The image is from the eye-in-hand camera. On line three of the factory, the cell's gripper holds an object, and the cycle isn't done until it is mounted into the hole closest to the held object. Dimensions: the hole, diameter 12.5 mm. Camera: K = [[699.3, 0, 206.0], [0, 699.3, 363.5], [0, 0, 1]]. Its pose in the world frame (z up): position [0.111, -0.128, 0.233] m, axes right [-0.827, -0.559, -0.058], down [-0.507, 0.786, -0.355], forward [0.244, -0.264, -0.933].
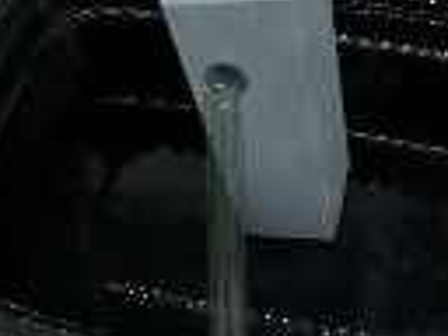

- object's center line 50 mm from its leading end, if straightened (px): (179, 250)
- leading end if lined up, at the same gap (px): (222, 92)
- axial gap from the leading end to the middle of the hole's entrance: 3.8 mm

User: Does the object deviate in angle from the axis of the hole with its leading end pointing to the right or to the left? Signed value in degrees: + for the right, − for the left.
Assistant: -14
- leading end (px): (222, 94)

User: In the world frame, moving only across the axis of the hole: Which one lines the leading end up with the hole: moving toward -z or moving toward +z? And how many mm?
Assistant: +z, 0.8 mm

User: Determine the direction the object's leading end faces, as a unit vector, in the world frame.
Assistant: [0.57, -0.82, 0.07]

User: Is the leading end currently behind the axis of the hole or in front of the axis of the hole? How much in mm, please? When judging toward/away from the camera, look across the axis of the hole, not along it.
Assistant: behind, 0.8 mm

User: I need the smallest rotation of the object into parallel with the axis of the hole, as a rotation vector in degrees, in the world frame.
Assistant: [4, 1, -14]

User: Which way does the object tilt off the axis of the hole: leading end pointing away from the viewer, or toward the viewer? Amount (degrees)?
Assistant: toward, 1°
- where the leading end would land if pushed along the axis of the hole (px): (225, 83)

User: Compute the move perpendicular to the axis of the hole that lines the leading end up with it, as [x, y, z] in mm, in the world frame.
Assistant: [-0.1, 0.0, 0.8]
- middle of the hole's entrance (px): (225, 81)
